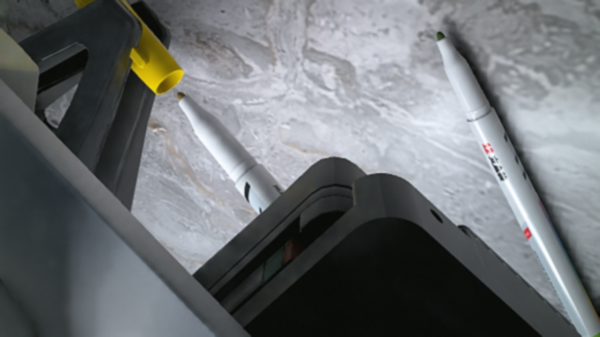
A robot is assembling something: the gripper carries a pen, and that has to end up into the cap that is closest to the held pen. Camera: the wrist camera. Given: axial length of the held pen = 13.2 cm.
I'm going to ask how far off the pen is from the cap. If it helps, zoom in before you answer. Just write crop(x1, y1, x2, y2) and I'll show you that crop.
crop(100, 40, 230, 170)
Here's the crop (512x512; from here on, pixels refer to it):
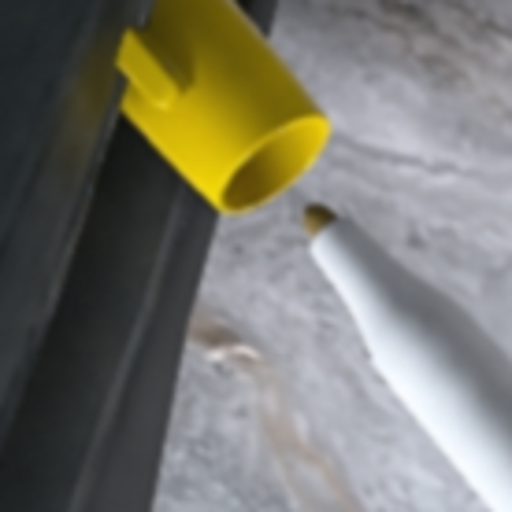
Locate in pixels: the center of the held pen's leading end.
(307, 206)
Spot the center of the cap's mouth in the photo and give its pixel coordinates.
(275, 165)
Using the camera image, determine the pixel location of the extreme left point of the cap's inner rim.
(226, 205)
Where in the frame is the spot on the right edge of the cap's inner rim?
(322, 124)
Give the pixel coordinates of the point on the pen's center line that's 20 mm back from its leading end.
(477, 404)
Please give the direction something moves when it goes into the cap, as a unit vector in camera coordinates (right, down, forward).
[-0.66, -0.74, 0.16]
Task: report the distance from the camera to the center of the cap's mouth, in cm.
21.5 cm
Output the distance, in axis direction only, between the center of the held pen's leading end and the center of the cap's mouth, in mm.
6.4 mm
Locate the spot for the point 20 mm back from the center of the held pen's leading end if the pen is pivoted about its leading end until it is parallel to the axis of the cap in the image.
(481, 403)
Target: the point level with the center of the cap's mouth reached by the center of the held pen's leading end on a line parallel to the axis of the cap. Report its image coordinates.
(252, 144)
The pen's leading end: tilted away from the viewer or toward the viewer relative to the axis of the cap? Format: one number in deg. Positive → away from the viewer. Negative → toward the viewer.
+1
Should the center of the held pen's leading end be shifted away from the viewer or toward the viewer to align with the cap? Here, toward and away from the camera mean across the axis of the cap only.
away
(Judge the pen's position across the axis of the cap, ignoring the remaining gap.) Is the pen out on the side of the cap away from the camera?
No
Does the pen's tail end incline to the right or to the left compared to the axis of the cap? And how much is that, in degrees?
left, 1°
